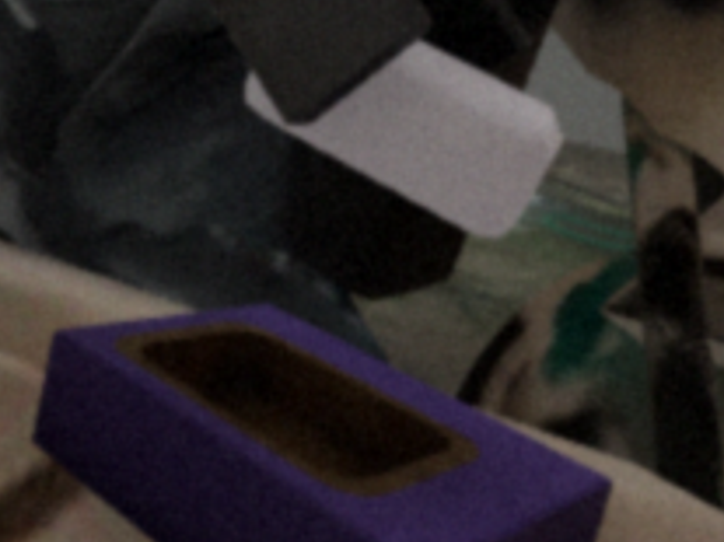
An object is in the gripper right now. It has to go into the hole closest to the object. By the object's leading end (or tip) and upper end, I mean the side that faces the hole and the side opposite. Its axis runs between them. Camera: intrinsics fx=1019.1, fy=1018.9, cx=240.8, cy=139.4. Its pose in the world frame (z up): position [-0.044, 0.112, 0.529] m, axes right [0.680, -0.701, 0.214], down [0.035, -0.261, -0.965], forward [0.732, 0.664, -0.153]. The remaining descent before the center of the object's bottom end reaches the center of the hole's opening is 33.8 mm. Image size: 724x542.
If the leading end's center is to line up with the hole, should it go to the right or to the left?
Left

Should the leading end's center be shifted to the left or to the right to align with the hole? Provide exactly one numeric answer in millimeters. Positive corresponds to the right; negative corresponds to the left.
-4.5

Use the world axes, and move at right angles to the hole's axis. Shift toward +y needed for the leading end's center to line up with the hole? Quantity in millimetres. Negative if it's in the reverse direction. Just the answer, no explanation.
-0.4

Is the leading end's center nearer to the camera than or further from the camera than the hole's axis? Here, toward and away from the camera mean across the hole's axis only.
Further

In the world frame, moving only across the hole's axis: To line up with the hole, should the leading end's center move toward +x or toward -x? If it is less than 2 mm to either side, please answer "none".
-x

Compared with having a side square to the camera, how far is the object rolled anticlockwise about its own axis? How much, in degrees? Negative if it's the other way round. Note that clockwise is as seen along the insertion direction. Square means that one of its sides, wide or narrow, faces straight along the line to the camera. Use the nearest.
-8

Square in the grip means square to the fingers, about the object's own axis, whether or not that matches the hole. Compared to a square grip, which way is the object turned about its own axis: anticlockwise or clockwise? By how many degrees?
Anticlockwise, 15 deg

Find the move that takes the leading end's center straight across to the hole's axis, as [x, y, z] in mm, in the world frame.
[-8.4, -0.4, 0.0]

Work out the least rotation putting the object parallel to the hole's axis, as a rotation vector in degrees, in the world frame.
[-15, -2, 0]

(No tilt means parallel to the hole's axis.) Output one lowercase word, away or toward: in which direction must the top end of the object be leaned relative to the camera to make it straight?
away

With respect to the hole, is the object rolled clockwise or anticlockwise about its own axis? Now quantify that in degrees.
Anticlockwise, 24 deg

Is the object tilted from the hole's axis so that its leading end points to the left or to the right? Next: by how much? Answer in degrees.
Left, 13 deg
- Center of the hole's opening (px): (290, 394)
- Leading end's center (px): (380, 160)
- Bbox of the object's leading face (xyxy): [232, 87, 516, 252]
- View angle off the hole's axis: 68 deg
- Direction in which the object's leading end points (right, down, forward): [-0.40, 0.87, 0.30]
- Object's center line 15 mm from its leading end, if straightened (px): (406, 55)
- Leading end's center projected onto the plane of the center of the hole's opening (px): (326, 384)
